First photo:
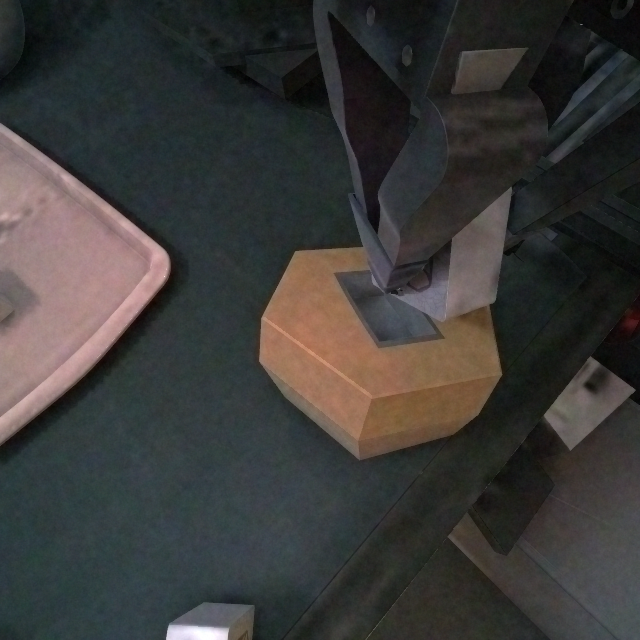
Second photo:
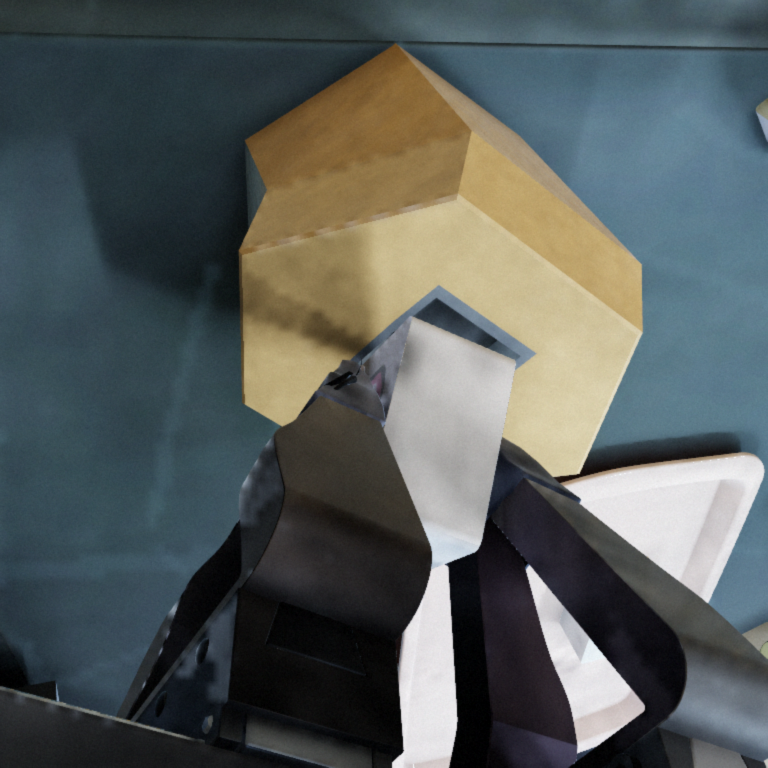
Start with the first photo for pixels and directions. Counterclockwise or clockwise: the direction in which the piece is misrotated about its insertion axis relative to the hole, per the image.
counterclockwise

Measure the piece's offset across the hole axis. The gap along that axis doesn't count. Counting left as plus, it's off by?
-13.5 mm

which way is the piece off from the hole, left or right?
right

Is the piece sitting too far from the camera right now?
No

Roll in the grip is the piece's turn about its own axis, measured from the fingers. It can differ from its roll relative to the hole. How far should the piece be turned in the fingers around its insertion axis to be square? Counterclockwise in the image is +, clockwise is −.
-7°

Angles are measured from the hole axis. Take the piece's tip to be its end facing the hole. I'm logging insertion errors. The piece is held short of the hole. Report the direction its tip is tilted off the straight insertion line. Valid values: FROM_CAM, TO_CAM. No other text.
TO_CAM

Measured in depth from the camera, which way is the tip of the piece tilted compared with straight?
Toward the camera

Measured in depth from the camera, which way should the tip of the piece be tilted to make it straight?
Away from the camera

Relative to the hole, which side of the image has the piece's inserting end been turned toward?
Right

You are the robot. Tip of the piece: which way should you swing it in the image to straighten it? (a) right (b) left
b

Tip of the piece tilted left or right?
Right
